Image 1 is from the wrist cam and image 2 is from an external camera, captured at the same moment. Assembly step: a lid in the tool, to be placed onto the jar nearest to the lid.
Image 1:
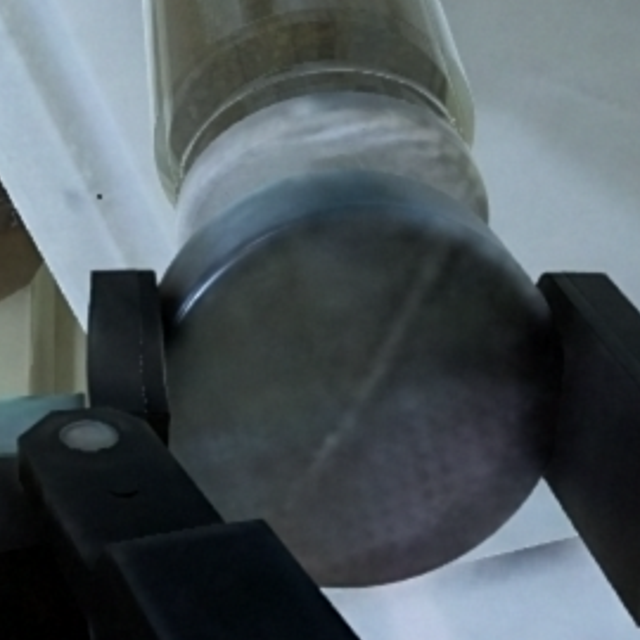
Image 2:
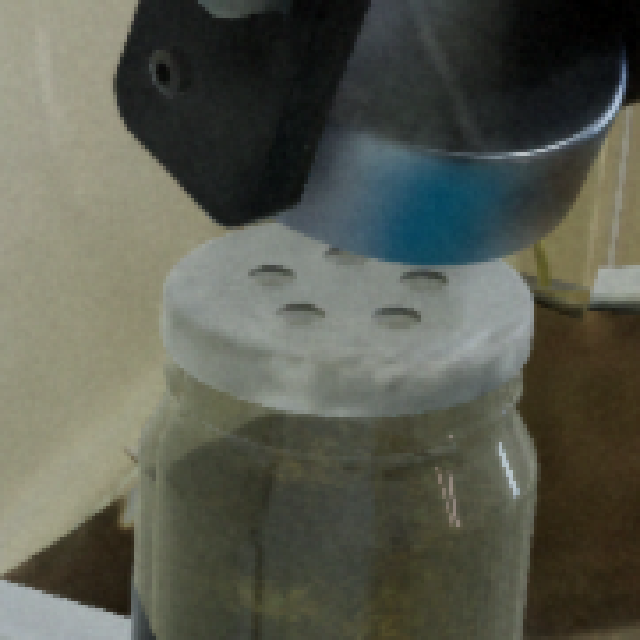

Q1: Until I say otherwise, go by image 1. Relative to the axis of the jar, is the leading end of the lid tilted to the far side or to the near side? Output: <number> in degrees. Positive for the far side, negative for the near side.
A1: 21
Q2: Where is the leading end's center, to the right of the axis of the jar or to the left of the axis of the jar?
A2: left
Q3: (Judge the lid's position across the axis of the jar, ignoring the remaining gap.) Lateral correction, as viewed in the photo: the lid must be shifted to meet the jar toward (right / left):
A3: Right
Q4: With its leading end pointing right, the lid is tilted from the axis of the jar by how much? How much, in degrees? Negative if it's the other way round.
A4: -5
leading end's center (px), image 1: (335, 353)
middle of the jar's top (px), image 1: (333, 242)
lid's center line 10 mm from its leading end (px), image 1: (351, 391)
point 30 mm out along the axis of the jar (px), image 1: (371, 430)
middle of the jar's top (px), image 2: (348, 288)
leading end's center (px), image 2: (370, 118)
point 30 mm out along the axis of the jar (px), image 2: (366, 11)
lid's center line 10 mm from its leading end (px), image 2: (402, 41)
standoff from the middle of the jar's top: 18 mm
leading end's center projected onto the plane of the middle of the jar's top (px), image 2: (359, 281)
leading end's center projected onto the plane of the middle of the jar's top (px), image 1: (315, 246)
